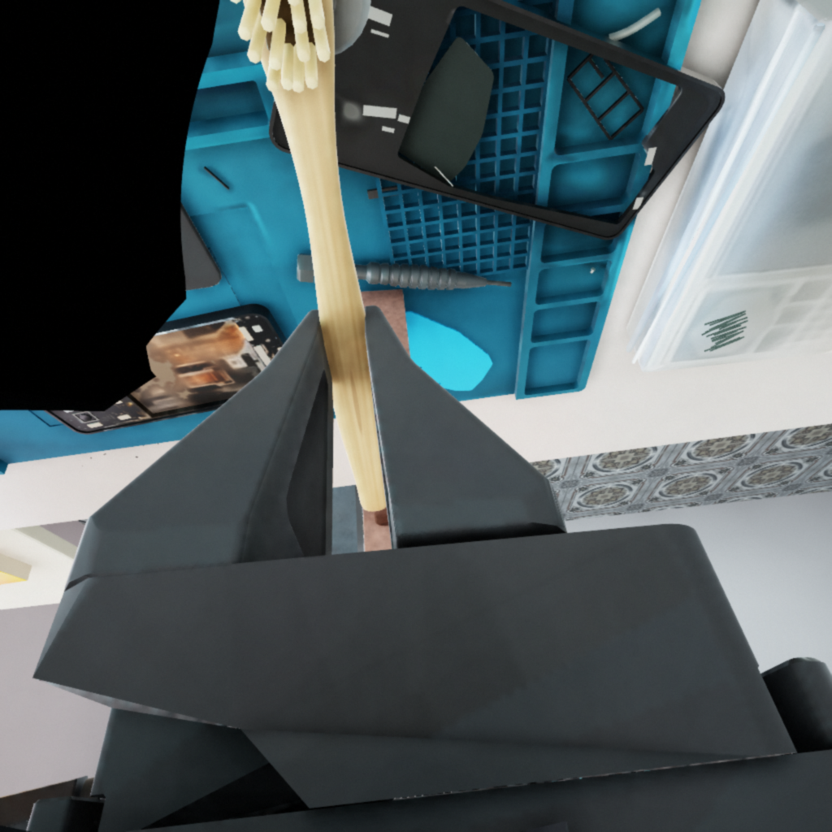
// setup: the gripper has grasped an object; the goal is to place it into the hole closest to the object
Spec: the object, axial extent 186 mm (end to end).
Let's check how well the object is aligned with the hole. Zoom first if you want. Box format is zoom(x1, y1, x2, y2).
zoom(330, 430, 450, 550)
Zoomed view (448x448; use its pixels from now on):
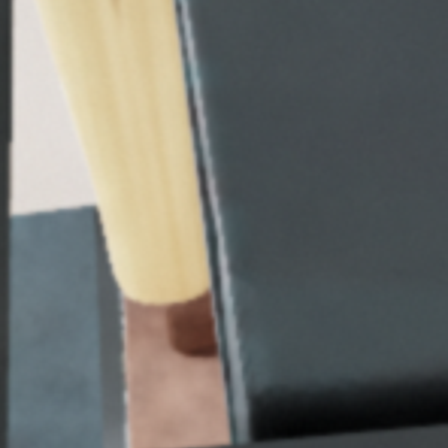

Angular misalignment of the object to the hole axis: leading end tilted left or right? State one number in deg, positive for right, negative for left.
1

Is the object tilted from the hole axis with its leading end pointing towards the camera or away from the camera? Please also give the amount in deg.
0 deg

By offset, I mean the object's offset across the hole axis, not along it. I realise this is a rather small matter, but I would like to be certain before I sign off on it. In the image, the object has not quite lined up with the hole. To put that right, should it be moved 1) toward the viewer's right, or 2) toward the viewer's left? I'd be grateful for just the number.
1

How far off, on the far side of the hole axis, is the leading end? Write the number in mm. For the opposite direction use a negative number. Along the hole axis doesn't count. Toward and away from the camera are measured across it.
1

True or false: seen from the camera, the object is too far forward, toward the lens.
False

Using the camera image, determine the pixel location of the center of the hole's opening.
[229, 321]

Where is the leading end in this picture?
[168, 293]

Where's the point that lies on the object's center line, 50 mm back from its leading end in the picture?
[128, 50]

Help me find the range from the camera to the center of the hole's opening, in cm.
21.3 cm

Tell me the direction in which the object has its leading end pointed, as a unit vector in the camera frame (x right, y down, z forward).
[0.00, 0.55, 0.83]

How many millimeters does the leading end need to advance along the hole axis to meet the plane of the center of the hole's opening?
7 mm

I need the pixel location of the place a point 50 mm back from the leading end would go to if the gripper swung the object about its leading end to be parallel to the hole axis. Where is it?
[136, 54]

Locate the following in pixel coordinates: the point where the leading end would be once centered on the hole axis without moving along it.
[227, 296]

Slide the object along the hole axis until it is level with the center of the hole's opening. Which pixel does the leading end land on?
[172, 318]
